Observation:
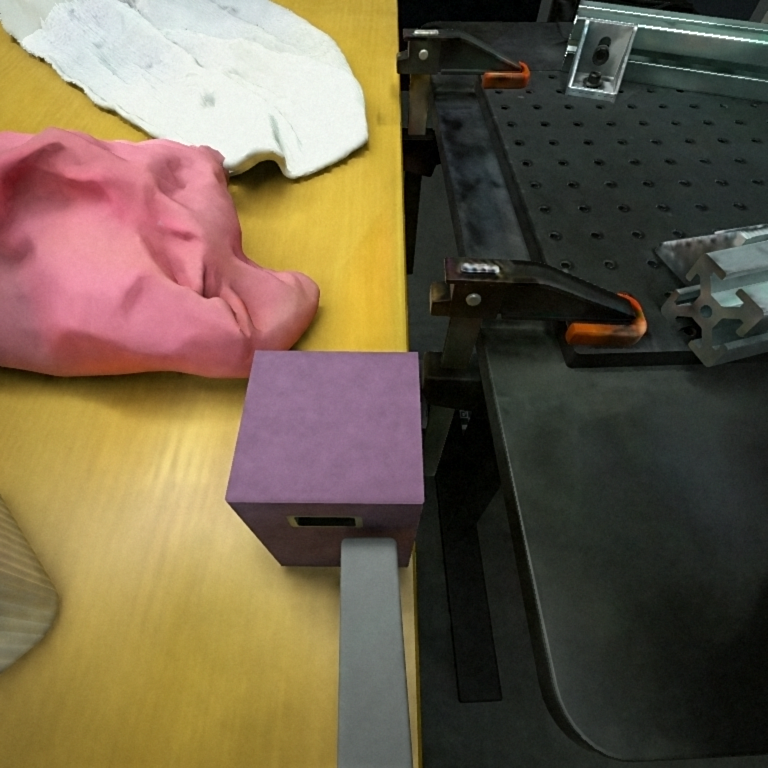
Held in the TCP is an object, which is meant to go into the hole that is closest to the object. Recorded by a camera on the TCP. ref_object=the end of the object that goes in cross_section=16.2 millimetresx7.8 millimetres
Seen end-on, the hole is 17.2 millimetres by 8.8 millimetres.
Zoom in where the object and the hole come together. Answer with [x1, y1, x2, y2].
[170, 418, 520, 768]
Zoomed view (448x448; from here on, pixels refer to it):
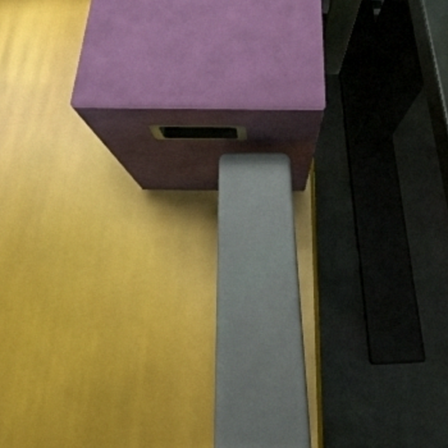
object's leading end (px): (254, 158)
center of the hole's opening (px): (199, 132)
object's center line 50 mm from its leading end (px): (260, 428)
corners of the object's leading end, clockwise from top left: (219, 151), (286, 147), (287, 164), (222, 169)
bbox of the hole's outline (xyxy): [157, 126, 238, 138]
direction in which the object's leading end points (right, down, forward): [-0.05, -0.65, 0.76]
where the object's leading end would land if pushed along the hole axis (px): (254, 143)
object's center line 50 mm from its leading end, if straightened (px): (247, 432)
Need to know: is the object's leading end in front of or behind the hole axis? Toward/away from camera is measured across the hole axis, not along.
behind
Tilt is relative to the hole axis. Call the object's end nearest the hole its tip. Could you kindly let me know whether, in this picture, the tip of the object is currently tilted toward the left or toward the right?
The tip is tilted toward the left.
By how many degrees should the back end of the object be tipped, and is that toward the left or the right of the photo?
2°, toward the left.
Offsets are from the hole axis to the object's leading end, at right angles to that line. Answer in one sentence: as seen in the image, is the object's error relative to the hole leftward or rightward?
Its error is rightward.
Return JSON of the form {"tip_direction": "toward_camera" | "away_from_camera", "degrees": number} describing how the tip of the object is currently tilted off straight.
{"tip_direction": "away_from_camera", "degrees": 16}
